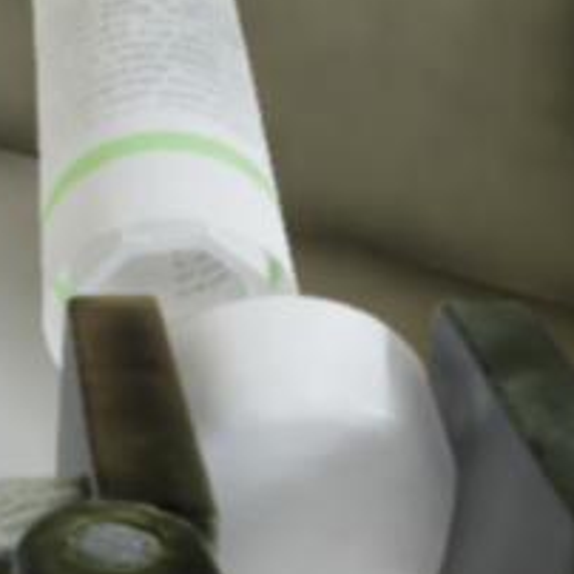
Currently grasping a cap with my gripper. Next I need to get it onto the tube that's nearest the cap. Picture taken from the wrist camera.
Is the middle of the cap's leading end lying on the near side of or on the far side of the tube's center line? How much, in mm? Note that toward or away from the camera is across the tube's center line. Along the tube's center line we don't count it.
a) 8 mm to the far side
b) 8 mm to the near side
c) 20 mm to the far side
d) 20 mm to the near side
b

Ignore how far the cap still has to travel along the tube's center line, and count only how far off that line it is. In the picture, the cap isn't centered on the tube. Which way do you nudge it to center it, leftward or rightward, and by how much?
Leftward, 7 mm

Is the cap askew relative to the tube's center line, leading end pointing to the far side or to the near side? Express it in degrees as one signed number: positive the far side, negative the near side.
+1

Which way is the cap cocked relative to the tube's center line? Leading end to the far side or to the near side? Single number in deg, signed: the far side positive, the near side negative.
+1
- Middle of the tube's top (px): (171, 321)
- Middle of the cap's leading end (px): (276, 417)
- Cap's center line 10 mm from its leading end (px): (294, 496)
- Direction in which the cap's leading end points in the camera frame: [0.05, -0.49, 0.87]
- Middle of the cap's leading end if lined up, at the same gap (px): (197, 505)
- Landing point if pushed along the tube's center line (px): (240, 238)
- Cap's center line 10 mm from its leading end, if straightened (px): (292, 497)
